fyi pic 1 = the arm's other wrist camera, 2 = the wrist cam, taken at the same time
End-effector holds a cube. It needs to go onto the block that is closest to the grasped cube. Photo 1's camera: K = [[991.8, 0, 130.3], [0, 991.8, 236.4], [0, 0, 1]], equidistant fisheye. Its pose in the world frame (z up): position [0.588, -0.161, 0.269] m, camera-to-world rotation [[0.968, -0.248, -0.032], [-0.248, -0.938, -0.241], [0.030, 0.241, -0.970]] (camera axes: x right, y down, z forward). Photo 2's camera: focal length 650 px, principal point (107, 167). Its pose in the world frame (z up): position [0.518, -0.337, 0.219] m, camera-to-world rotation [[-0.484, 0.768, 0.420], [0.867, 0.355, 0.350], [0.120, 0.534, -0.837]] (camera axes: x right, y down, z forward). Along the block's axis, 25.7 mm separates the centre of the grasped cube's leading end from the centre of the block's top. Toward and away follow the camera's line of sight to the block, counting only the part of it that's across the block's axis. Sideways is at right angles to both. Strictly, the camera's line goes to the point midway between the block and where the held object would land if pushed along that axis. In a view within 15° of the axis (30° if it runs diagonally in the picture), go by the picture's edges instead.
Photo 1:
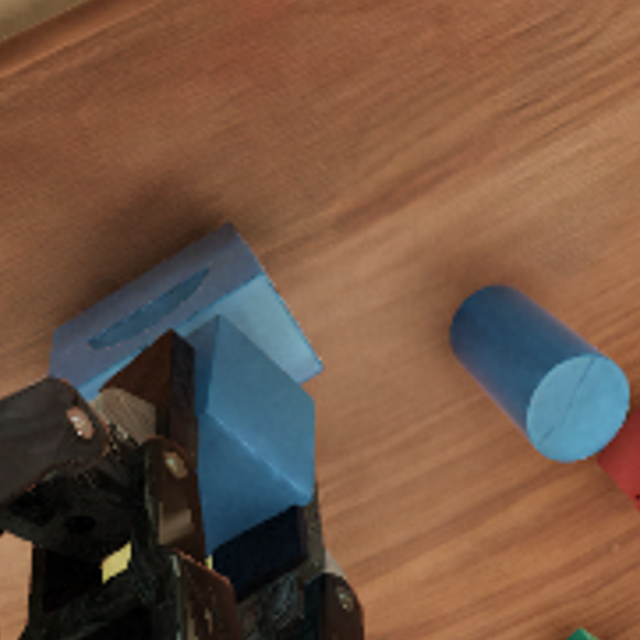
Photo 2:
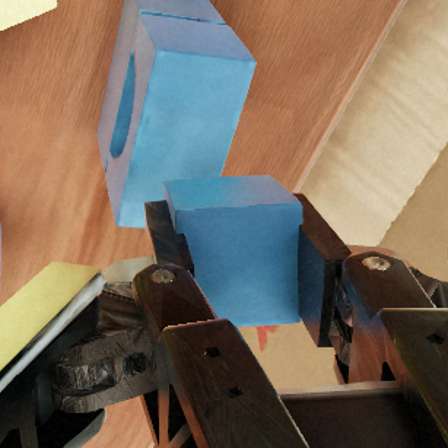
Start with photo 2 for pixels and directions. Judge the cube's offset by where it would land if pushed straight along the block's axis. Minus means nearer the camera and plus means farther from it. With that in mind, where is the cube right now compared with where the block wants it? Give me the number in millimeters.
+11.2 mm

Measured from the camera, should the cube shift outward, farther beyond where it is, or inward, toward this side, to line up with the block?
Inward

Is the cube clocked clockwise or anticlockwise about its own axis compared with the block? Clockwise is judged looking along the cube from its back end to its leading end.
anticlockwise

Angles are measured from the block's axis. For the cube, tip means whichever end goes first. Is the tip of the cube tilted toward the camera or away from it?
away

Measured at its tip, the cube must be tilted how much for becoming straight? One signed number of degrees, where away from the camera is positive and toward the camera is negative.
-20.6°
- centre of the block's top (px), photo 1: (185, 390)
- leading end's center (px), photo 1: (216, 392)
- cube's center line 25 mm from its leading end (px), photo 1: (203, 479)
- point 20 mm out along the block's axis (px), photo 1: (192, 427)
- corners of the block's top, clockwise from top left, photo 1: (41, 408), (263, 270), (327, 370), (111, 500)
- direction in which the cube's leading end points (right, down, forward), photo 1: [0.16, -0.52, 0.84]
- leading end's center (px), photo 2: (217, 229)
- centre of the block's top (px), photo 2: (181, 150)
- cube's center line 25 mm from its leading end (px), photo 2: (237, 262)
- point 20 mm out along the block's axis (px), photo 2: (197, 188)
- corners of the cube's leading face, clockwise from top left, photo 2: (162, 179), (270, 173), (270, 277), (166, 283)
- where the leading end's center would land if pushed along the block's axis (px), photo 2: (195, 177)
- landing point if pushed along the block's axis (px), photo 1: (203, 348)

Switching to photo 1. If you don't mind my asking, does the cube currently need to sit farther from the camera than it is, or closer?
farther

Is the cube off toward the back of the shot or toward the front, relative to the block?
Toward the front
